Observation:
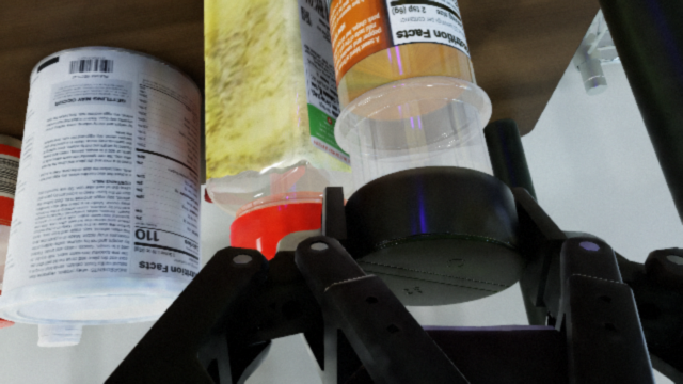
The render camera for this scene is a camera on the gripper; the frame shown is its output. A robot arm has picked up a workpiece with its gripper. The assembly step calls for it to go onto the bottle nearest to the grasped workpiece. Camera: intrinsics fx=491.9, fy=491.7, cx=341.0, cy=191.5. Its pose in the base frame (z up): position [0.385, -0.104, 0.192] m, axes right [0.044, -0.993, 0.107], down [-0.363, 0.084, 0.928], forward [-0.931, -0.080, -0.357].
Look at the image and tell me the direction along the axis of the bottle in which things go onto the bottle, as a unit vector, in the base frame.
[0.00, 0.00, -1.00]
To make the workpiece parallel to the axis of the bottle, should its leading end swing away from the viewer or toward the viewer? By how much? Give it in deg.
Toward, 12°
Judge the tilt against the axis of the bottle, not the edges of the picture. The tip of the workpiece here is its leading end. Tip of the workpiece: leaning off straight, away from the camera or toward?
Away
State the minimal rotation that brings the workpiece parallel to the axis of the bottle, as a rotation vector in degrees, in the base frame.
[7, -10, 0]
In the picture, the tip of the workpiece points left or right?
right
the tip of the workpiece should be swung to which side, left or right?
left
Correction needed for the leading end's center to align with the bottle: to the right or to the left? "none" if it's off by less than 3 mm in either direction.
none
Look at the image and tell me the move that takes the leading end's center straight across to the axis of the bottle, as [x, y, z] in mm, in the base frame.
[0.4, -0.4, 0.0]
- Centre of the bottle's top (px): [413, 133]
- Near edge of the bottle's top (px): [406, 95]
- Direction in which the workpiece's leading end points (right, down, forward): [0.00, -0.85, 0.52]
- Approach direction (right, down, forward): [-0.11, -0.93, 0.36]
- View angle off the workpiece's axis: 61°
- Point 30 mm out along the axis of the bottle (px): [428, 215]
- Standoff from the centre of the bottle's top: 29.0 mm
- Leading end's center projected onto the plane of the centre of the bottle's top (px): [412, 134]
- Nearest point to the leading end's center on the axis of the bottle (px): [427, 212]
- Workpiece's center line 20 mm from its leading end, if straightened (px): [437, 273]
